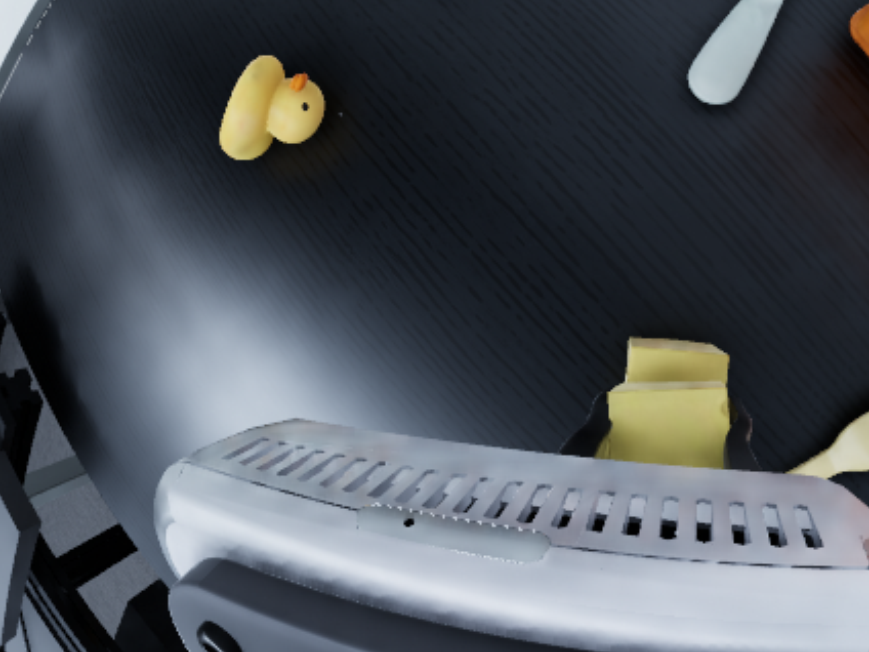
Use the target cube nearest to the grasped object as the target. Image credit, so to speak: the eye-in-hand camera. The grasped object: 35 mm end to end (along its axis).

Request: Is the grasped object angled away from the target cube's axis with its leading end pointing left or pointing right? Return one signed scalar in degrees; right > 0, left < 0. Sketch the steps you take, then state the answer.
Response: Leading end at [674, 430]
30 mm back along its center line: [671, 446]
If it were straight, that would be at [681, 457]
The difference has a component of 9.6 px left
At about 3.48 px/mm, that's 9.6 / 3.48 = 2.8 mm
Its back end leans asin(2.8 / 30) = 5° that way, so its leading end points right
Answer: +5
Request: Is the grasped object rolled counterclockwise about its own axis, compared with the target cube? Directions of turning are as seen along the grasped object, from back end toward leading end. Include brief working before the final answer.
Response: Across its leading end, its midline runs from [623, 431] to [724, 429]
Matched to the target cube, that would run from [624, 424] to [724, 435]
So it's rolled about 7° counterclockwise
Answer: yes
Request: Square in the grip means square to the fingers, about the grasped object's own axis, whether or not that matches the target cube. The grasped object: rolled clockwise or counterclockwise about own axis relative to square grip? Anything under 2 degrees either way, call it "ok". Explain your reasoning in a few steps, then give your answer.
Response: Across its leading end, its midline runs from [623, 431] to [724, 429]
Square in the fingers, that would run from [623, 425] to [724, 435]
So it's rolled about 7° counterclockwise
Answer: counterclockwise
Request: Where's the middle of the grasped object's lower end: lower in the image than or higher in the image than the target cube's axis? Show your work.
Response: Leading end at [674, 430], target cube at [675, 399]
Gap along the axis ≈ 4.7 mm
Pushed straight on, it lands at [673, 426]
Its miss has a component of 27.3 px toward the bottom of the picture
Scale that way ≈ 2.82 px/mm
Offset = 27.3 / 2.82 = 9.7 mm
Answer: lower
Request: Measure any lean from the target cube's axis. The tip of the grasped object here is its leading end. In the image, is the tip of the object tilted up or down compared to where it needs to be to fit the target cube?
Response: down
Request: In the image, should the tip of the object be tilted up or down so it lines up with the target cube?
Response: up
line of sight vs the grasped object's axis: 9 degrees
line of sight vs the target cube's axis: 13 degrees
